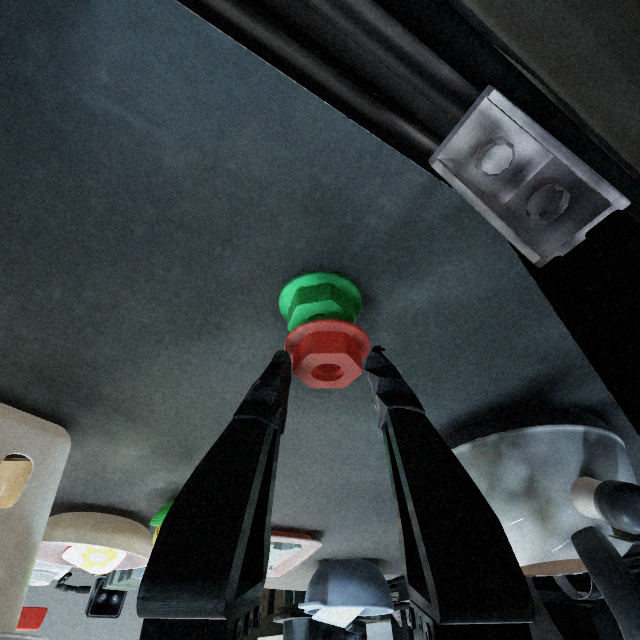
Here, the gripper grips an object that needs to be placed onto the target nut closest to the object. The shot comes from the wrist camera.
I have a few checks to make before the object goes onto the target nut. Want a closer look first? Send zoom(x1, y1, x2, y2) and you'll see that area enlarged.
zoom(240, 270, 390, 420)
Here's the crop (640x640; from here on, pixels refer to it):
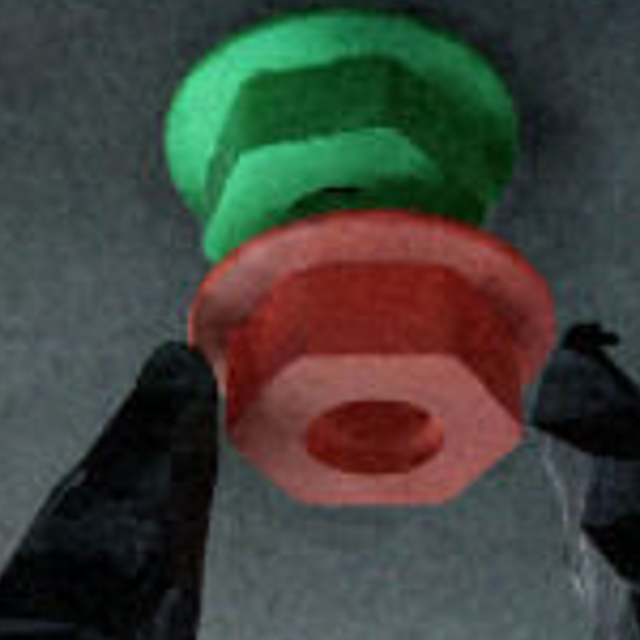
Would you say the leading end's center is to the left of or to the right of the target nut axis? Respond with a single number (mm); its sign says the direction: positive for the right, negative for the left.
2
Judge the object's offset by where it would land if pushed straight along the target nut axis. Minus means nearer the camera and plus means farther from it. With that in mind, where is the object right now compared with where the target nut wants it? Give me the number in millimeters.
+9 mm
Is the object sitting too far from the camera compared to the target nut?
Yes
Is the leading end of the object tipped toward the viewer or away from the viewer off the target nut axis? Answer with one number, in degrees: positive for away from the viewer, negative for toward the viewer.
-3
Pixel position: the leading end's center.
(372, 323)
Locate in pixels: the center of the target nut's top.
(344, 234)
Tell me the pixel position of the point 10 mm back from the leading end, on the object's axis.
(374, 412)
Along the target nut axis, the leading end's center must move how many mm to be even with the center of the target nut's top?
3 mm
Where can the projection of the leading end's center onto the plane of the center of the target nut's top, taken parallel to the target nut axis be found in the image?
(371, 296)
